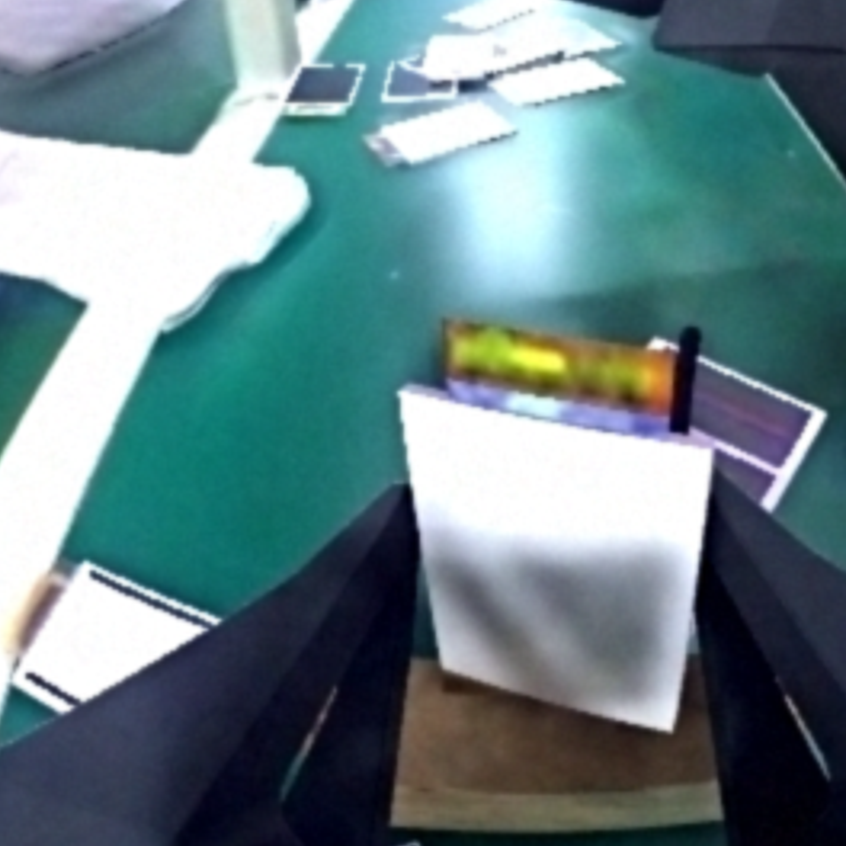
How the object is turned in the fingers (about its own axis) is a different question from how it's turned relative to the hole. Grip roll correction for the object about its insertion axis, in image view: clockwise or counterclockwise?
counterclockwise

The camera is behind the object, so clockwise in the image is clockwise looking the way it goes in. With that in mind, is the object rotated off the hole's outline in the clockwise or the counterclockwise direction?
It's rotated off in the clockwise direction.

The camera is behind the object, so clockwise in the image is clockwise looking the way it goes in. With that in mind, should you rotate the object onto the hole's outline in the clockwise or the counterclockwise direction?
Rotate it in the counterclockwise direction.

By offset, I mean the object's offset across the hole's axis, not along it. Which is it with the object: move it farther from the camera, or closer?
Move it farther from the camera, 5.6 mm.

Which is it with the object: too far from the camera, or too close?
Too close to the camera, 5.6 mm.

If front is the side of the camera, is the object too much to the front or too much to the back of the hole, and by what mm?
Too much to the front, 5.6 mm.

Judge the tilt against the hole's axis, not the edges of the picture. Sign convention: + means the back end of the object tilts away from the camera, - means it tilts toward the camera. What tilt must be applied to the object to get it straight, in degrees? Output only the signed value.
-15
